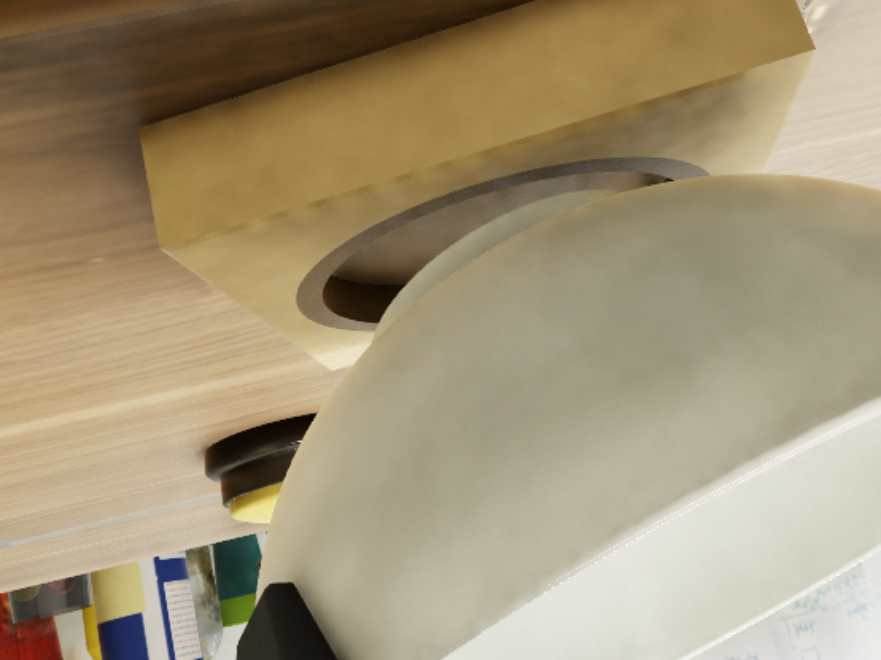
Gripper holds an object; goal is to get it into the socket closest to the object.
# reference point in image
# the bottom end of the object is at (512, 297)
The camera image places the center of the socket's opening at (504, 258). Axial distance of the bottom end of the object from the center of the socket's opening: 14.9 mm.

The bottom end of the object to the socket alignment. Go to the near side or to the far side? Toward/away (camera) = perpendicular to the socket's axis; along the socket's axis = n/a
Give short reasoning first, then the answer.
Leading end at (512, 297), socket at (504, 258)
Gap along the axis ≈ 14.9 mm
Pushed straight in, it lands at (491, 225)
Its miss has a component of 34.7 px to the near side
Scale that way ≈ 1.54 px/mm
Offset = 34.7 / 1.54 = 22.5 mm
Final answer: Far side
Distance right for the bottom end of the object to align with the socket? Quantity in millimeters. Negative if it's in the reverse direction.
0.6
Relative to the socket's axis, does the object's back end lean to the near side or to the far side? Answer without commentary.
Near side
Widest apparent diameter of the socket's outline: 380 px
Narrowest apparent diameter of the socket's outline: 114 px
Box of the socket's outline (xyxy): [323, 171, 689, 323]
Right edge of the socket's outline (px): (688, 205)
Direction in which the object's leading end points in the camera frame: [-0.41, -0.77, 0.49]
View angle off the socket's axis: 73°
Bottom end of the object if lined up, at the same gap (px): (523, 323)
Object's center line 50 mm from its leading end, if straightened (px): (588, 564)
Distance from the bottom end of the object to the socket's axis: 22.5 mm
